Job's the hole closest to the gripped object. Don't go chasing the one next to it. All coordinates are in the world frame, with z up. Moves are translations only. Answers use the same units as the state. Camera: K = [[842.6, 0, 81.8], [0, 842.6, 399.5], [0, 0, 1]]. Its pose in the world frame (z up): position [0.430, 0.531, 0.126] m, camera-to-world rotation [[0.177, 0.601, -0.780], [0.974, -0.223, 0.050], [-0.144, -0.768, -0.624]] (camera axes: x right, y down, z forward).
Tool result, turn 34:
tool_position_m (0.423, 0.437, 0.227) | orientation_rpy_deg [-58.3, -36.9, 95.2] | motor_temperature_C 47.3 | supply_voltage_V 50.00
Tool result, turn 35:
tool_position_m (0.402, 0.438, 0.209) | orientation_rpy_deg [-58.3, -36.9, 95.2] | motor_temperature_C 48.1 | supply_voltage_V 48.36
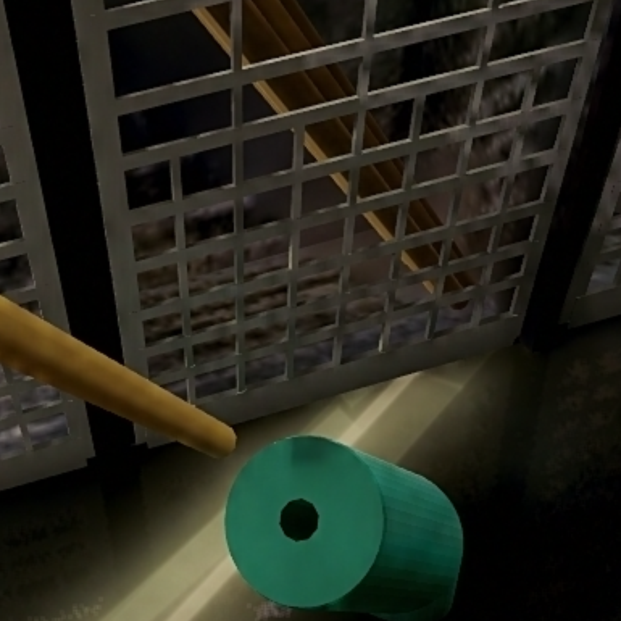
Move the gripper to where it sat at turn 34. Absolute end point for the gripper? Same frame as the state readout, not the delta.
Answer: (0.423, 0.437, 0.227)
